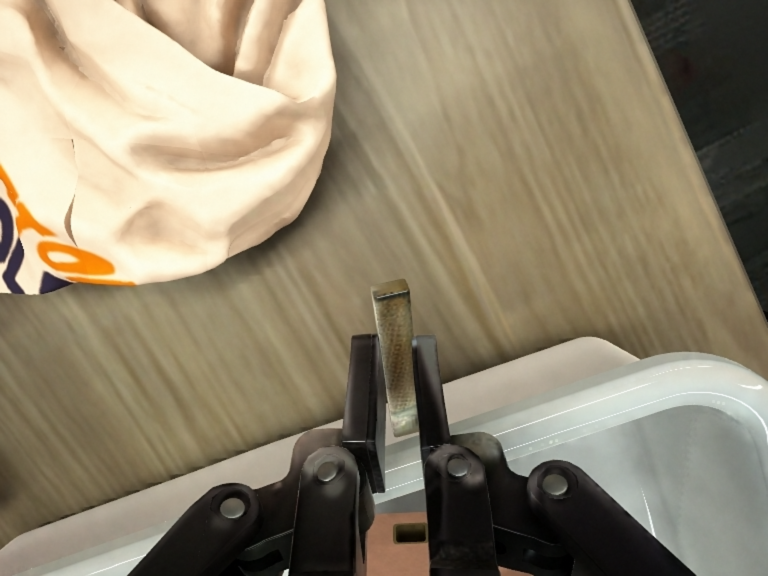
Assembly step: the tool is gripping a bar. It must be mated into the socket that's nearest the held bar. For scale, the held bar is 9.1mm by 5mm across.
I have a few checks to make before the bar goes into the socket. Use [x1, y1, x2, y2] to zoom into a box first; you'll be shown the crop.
[290, 316, 550, 576]
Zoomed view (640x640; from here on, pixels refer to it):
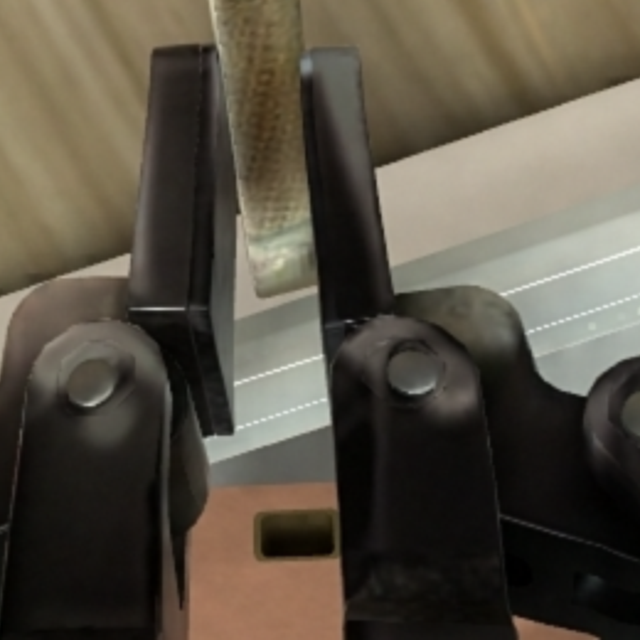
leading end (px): (287, 277)
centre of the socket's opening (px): (297, 534)
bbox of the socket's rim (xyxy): [260, 512, 335, 558]
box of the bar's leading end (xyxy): [248, 253, 326, 302]
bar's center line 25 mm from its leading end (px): (272, 154)
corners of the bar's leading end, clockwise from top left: (248, 270), (316, 253), (326, 284), (257, 302)
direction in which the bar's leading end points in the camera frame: [0.10, 0.75, 0.66]
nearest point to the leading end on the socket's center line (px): (272, 264)
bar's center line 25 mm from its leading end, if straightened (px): (275, 132)
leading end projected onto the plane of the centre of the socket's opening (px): (309, 548)
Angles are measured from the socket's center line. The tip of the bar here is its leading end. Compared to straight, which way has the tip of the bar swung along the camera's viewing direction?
Away from the camera
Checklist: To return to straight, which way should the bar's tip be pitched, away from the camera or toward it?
The tip should be pitched 8° toward the camera.
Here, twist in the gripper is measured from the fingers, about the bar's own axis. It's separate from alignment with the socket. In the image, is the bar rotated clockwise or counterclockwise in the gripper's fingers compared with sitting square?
counterclockwise
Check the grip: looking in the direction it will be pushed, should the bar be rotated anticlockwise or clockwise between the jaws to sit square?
It should be rotated clockwise between the jaws.
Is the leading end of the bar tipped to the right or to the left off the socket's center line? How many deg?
1 degree right
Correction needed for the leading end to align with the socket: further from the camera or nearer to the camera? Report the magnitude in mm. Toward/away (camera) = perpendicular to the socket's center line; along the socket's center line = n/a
2 mm further
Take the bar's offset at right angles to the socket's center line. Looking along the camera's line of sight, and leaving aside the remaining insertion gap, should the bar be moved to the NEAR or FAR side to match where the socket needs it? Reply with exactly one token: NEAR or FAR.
FAR
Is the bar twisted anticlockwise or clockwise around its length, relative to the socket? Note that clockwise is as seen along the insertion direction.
anticlockwise
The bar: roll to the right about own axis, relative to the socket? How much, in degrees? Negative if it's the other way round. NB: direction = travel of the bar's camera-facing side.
13
